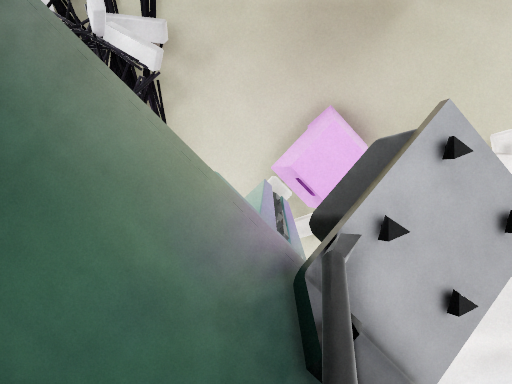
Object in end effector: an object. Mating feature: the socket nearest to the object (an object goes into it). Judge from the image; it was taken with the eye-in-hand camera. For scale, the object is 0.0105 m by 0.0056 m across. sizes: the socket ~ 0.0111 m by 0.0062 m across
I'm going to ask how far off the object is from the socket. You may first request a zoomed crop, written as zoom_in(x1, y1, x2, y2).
zoom_in(230, 110, 330, 210)
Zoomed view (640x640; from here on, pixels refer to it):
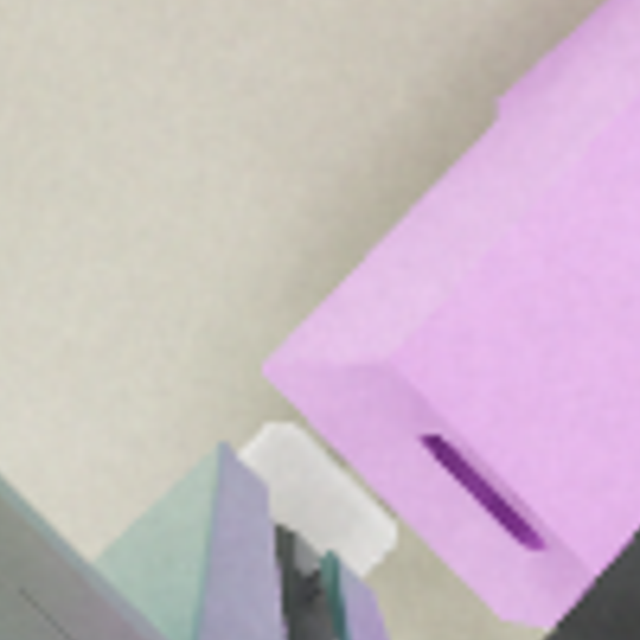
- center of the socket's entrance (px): (483,493)
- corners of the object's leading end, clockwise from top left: (274,415), (290,417), (407,534), (387,529)
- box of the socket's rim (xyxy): [413, 435, 555, 552]
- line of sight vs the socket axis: 78 degrees
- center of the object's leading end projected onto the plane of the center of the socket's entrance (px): (421,388)
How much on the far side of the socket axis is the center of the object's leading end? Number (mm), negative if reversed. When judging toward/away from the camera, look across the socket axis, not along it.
-10.1
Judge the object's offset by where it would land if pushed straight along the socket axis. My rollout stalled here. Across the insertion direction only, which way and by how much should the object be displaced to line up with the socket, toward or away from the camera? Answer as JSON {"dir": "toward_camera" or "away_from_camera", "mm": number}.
{"dir": "away_from_camera", "mm": 10.1}
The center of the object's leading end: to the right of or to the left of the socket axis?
left
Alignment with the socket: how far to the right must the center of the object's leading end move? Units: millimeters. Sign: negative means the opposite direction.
7.6
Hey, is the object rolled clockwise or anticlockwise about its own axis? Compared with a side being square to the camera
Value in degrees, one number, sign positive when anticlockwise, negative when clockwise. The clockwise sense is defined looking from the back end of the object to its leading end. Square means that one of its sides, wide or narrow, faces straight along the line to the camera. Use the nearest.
-10
